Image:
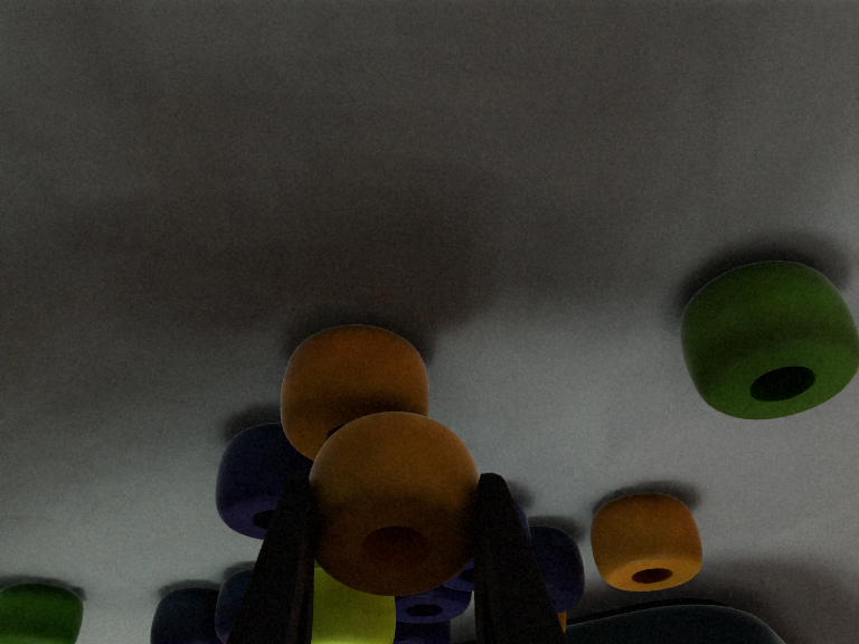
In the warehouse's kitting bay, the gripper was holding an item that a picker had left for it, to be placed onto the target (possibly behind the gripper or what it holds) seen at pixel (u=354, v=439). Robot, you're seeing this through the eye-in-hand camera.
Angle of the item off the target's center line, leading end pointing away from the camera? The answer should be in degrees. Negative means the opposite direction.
17
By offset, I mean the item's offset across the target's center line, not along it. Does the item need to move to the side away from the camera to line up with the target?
Yes
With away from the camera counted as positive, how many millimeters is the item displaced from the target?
-7 mm
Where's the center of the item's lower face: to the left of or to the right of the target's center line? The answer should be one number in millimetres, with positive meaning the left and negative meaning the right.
-7
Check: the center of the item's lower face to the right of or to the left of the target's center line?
Right
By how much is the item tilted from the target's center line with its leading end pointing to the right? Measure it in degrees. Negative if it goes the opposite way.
0
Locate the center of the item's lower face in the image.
(393, 462)
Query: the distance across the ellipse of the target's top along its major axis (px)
134
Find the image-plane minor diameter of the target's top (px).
68
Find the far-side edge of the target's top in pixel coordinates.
(354, 472)
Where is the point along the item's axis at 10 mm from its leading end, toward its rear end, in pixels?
(394, 507)
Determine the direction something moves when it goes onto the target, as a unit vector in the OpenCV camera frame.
[-0.02, -0.77, 0.63]
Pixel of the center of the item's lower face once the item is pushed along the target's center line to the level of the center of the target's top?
(394, 420)
